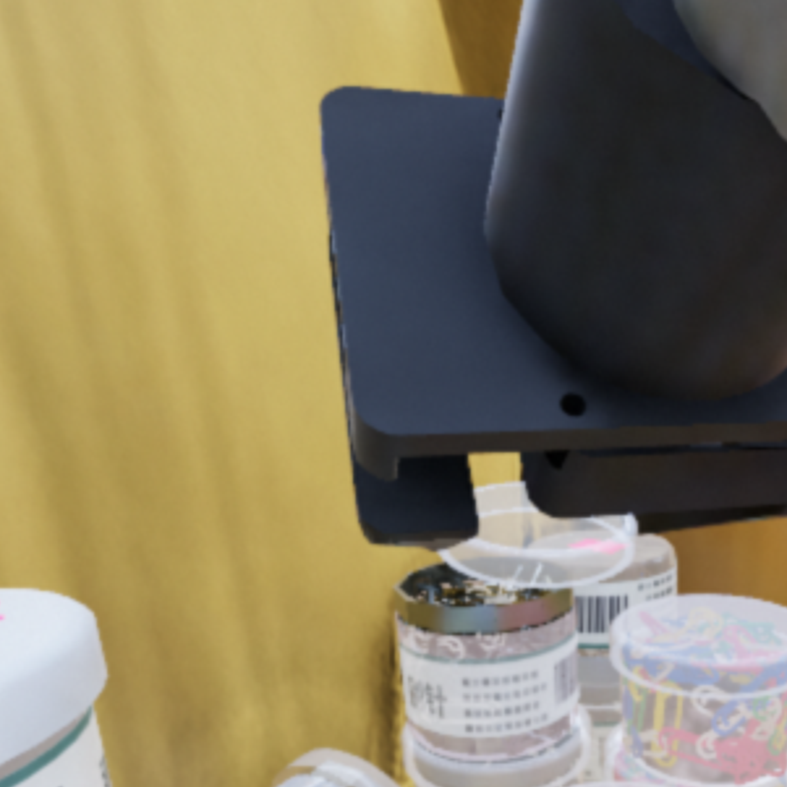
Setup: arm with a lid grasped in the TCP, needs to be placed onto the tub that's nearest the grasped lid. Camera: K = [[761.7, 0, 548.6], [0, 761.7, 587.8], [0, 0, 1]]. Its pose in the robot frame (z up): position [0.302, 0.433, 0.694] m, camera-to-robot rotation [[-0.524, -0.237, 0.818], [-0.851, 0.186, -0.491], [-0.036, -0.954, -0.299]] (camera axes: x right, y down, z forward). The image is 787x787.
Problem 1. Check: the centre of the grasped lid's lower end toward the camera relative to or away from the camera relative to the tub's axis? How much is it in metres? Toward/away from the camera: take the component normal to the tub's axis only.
Can't tell exactly from this view: probably between 0.0020 m toward and 0.0090 m away. I'd look again from closer, or from another side.
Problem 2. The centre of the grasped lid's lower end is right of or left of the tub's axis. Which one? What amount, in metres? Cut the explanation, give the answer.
Right, 0.0148 m
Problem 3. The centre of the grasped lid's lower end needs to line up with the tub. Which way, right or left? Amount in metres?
Left, 0.0148 m
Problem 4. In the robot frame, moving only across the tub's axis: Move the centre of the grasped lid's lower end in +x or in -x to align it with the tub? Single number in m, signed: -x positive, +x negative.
-0.0012
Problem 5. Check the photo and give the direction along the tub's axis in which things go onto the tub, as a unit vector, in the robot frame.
[0.00, 0.00, -1.00]
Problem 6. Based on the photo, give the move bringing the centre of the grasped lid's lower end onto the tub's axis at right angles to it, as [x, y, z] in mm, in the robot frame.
[1.2, 16.1, 0.0]
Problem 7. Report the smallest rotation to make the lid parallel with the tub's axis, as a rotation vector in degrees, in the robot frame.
[1, 10, 0]
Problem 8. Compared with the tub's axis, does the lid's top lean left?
No
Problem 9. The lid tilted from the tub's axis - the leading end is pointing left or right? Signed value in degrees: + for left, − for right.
4
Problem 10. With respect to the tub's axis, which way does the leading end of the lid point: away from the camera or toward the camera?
Away
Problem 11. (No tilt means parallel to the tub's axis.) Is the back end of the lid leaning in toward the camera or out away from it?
toward
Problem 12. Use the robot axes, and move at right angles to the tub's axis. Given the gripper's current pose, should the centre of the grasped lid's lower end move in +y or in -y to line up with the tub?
+y
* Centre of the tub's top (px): (484, 579)
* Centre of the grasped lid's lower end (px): (536, 543)
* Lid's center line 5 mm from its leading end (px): (536, 527)
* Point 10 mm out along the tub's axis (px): (482, 543)
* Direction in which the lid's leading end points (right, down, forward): [-0.04, 0.89, 0.45]
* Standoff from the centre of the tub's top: 0.0077 m
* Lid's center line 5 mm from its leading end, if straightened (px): (535, 526)
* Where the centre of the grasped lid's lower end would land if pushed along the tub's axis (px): (537, 569)
